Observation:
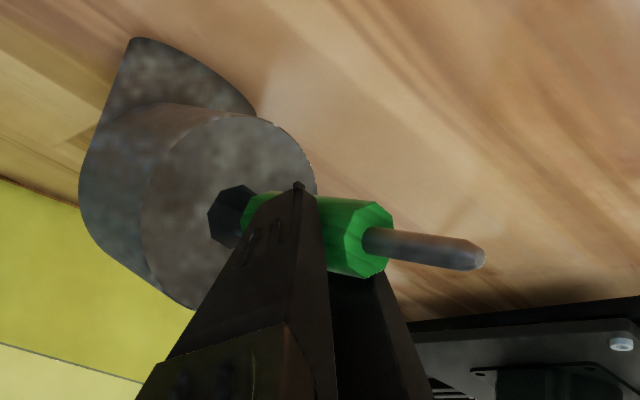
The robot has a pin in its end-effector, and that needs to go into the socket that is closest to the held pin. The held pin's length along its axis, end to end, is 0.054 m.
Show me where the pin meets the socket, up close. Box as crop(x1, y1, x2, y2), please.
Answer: crop(80, 0, 420, 340)
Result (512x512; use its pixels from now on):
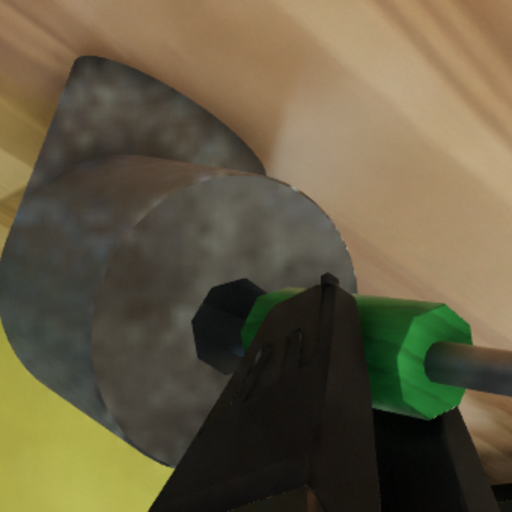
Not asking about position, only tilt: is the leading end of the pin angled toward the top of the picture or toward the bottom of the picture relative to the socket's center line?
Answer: Down
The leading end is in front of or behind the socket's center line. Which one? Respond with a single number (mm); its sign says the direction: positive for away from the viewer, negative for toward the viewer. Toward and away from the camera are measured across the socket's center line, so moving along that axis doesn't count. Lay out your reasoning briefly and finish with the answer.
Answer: Leading end at (279,336), socket at (235,326)
Gap along the axis ≈ 18.2 mm
Pushed straight in, it lands at (218,312)
Its miss has a component of 21.5 px toward the viewer
Scale that way ≈ 5.57 px/mm
Offset = 21.5 / 5.57 = 3.9 mm
Answer: -3.9
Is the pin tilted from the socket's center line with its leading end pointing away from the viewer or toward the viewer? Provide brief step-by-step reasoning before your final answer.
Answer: If it were straight, the pin would be seen about 34° from end-on
It's seen about 39° from end-on
Its rear end leans 39 - 34 = 5° away from the viewer, so its leading end points toward the viewer
Answer: Toward
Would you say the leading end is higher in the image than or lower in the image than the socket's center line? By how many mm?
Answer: Higher, 1.1 mm
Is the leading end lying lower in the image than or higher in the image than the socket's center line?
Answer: Higher
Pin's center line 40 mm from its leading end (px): (498,371)
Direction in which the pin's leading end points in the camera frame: [-0.67, -0.08, 0.74]
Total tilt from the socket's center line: 8°
